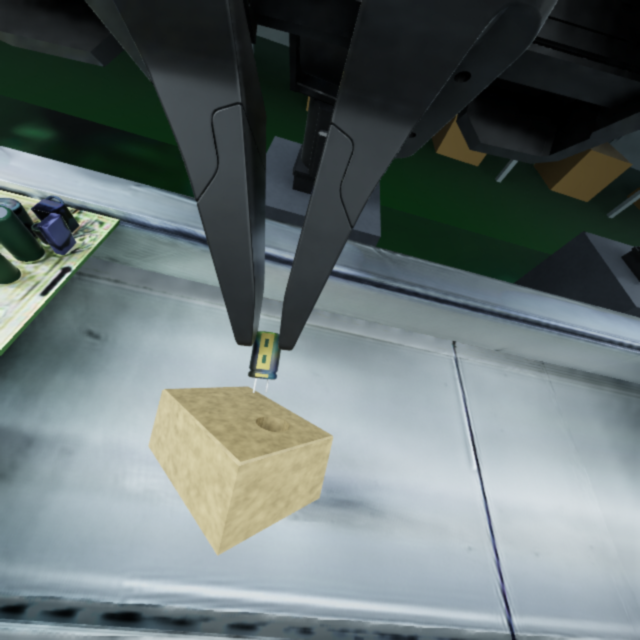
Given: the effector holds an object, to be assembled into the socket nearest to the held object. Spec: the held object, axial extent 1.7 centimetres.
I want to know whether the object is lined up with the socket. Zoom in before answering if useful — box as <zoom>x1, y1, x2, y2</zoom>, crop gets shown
<zoom>150, 320, 320, 490</zoom>
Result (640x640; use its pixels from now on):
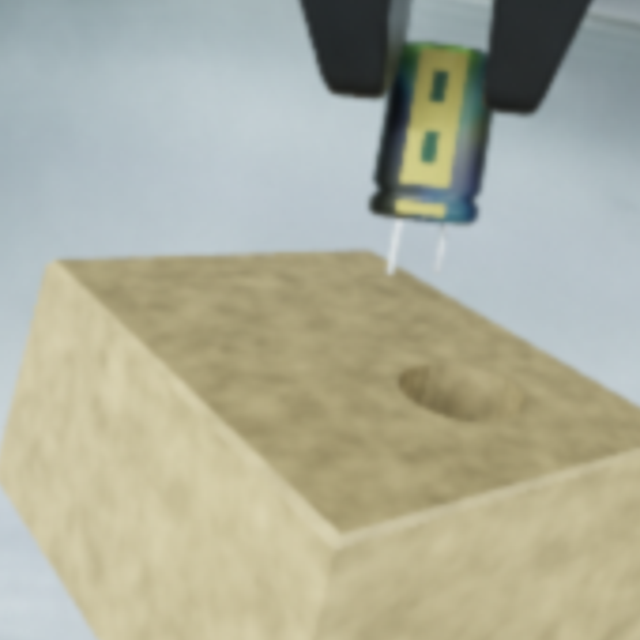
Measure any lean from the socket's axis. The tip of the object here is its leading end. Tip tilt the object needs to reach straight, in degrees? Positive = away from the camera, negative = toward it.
+12°
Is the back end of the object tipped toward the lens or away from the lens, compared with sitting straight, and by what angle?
Away from the lens, 12°
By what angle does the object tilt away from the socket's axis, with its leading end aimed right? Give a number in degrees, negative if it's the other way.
5
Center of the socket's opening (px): [463, 391]
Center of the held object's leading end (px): [413, 275]
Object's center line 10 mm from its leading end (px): [434, 143]
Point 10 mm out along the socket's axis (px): [493, 262]
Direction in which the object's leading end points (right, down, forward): [-0.11, 0.97, -0.22]
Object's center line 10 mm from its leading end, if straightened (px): [444, 146]
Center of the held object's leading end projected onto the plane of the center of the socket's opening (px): [389, 377]
